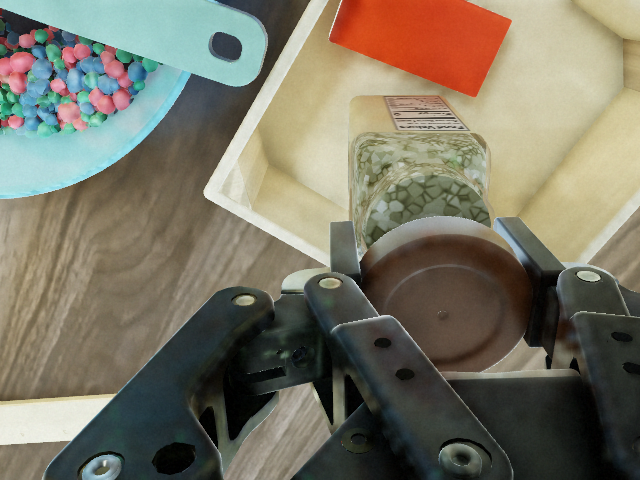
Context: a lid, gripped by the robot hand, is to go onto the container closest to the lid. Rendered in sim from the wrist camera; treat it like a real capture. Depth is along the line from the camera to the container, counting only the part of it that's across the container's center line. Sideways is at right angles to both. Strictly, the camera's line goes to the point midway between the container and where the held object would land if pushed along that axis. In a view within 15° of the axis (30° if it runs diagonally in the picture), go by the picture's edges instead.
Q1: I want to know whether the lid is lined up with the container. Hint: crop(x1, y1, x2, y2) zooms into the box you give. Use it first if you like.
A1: crop(310, 120, 610, 420)
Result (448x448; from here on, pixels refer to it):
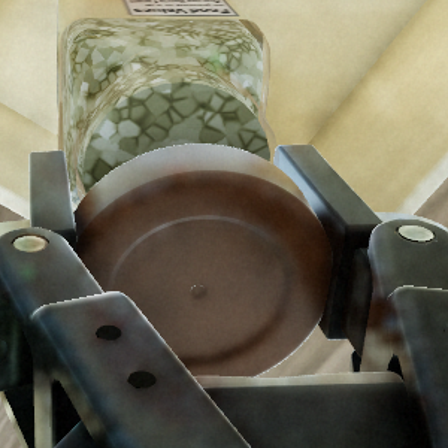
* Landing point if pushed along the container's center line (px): x=179, y=233

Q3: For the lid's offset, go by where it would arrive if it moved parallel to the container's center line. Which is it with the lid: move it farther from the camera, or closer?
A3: Move it closer to the camera, 12 mm.

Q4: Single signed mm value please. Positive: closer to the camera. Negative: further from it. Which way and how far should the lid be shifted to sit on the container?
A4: 12
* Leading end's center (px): x=187, y=255
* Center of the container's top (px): x=176, y=173
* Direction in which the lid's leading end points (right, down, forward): [0.02, -0.46, 0.89]
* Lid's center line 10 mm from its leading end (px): x=197, y=288
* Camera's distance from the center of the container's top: 15.4 cm
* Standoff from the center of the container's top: 8 mm

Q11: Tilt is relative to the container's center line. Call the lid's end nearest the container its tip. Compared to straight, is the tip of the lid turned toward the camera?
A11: Yes

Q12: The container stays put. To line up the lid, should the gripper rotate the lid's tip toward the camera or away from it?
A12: Rotate the tip 4° away from the camera.
